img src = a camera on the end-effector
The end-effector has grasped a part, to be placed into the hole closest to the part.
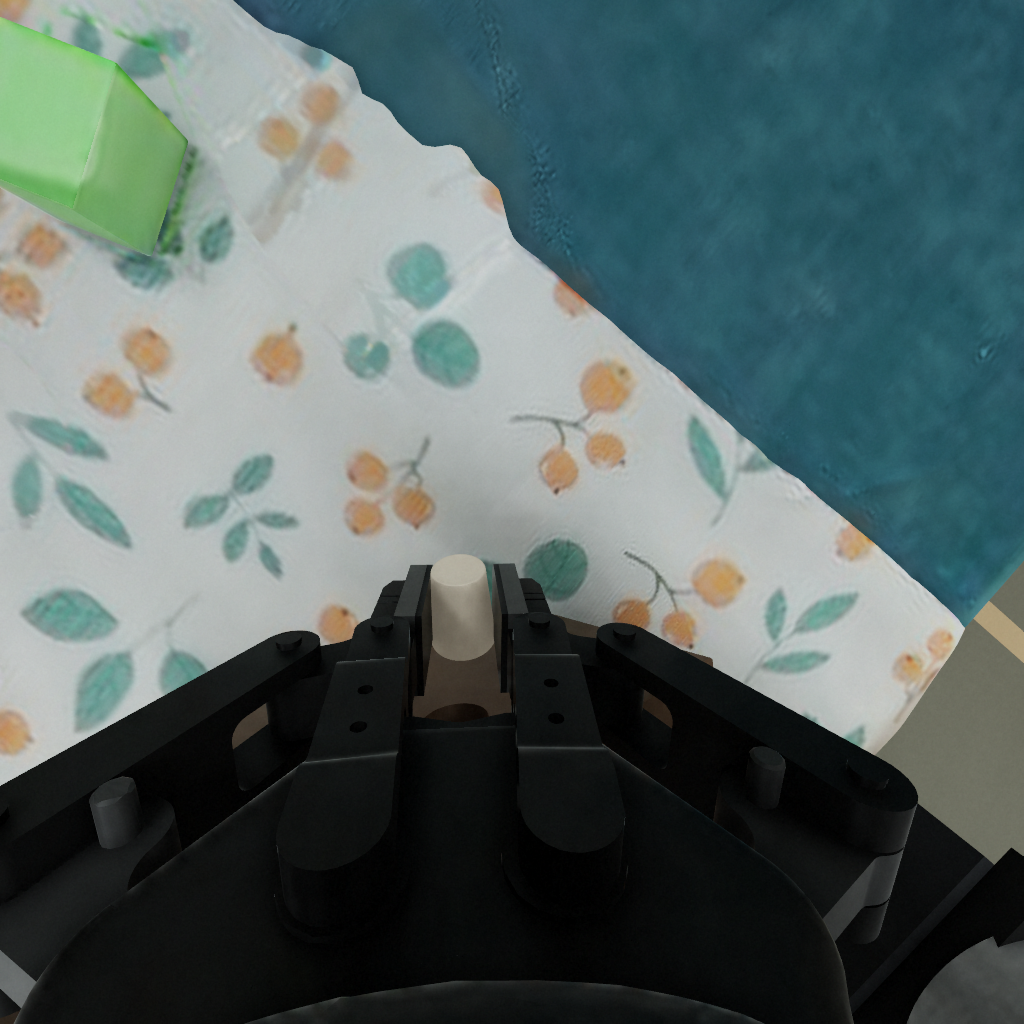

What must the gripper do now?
Swing the part's rear end 23.7° away from the camera, pivoting on its leading end. Shift the part 6.2 mm left. Then push it straight in.
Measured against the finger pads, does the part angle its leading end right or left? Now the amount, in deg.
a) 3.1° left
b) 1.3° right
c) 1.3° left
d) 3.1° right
d
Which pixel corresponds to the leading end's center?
(463, 637)
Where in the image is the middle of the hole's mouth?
(454, 720)
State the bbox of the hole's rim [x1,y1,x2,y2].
[419, 703, 488, 741]
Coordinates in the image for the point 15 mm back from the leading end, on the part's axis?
(460, 600)
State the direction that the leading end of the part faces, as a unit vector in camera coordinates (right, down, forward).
[0.01, 0.87, 0.50]
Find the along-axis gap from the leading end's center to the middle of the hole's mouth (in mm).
27.0
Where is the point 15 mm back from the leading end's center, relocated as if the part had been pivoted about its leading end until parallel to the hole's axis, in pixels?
(458, 591)
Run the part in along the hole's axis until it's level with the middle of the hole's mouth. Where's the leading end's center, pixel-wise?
(473, 717)
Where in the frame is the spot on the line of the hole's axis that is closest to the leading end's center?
(443, 640)
